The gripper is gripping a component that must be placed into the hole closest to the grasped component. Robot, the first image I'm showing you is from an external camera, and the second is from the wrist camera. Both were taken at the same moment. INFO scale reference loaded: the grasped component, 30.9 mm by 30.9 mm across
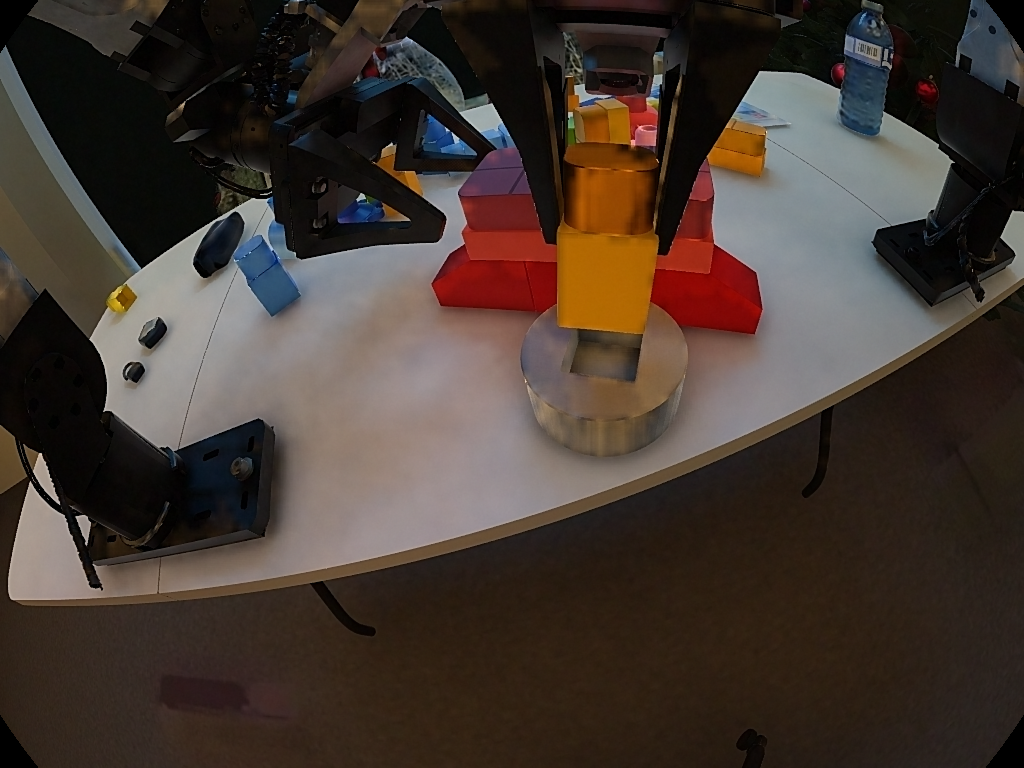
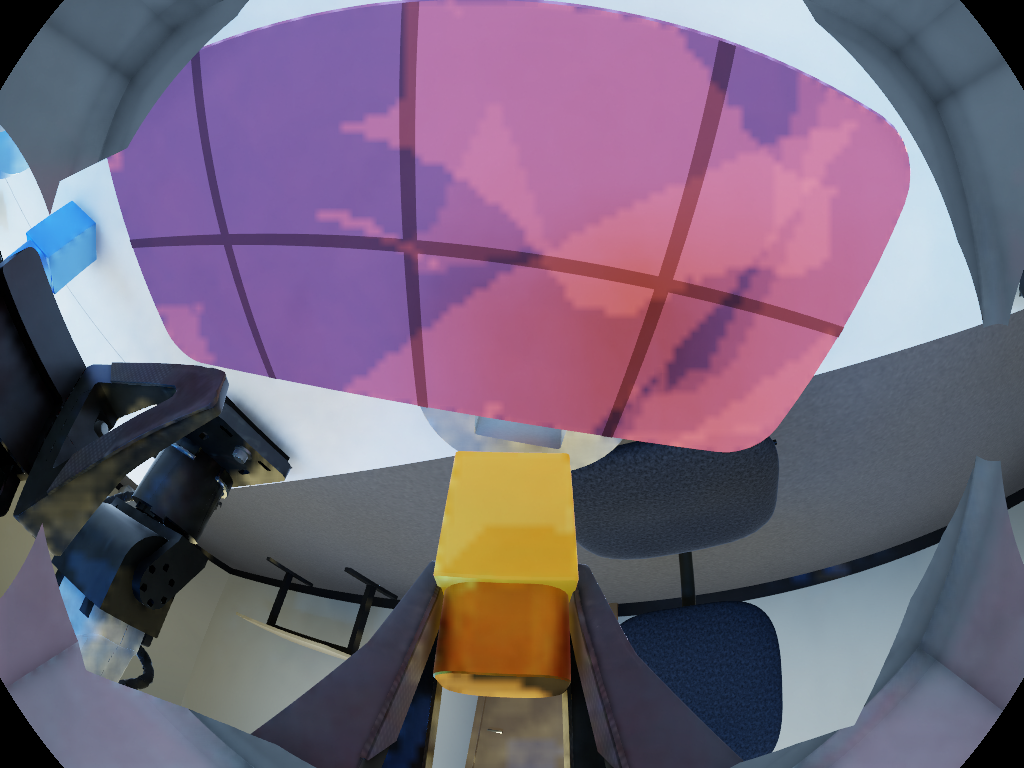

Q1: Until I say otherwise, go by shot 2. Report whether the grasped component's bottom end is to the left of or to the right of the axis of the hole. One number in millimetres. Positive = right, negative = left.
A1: 1
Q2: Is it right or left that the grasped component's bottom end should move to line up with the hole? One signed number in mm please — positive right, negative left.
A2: -1
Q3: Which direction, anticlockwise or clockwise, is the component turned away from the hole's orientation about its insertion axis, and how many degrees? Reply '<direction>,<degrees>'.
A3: anticlockwise,8
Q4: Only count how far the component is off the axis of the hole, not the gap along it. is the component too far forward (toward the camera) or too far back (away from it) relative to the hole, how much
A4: too far back, 2 mm
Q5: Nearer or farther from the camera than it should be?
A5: farther
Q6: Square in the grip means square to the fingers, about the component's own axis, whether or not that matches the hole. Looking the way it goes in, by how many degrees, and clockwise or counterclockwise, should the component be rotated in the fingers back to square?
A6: It should be rotated 2° clockwise back to square.
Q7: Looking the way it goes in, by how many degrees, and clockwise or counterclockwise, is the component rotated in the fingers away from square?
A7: It's rotated 2° counterclockwise away from square.
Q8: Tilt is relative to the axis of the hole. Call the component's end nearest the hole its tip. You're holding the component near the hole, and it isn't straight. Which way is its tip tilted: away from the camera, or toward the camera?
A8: away
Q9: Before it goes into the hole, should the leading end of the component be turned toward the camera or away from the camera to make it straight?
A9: toward
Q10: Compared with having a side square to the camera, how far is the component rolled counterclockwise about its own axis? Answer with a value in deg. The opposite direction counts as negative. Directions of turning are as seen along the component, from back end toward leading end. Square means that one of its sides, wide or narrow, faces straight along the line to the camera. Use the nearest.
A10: 2
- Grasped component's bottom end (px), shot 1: (602, 304)
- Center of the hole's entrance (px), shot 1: (603, 347)
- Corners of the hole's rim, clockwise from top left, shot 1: (575, 317), (644, 325), (635, 382), (559, 371)
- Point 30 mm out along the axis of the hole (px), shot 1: (601, 295)
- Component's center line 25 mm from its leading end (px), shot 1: (606, 246)
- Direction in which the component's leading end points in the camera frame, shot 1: [0.07, 0.67, 0.74]
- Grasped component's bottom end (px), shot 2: (512, 487)
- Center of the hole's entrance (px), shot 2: (522, 413)
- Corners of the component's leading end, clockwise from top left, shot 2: (454, 449), (570, 452), (561, 517), (465, 515)
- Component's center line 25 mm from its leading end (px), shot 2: (509, 562)
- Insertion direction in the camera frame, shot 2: [0.14, -0.68, 0.72]
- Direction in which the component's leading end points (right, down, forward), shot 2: [0.04, -0.60, 0.80]
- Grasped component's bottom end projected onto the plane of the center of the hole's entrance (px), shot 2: (524, 418)
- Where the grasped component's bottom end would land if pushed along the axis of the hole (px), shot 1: (604, 351)
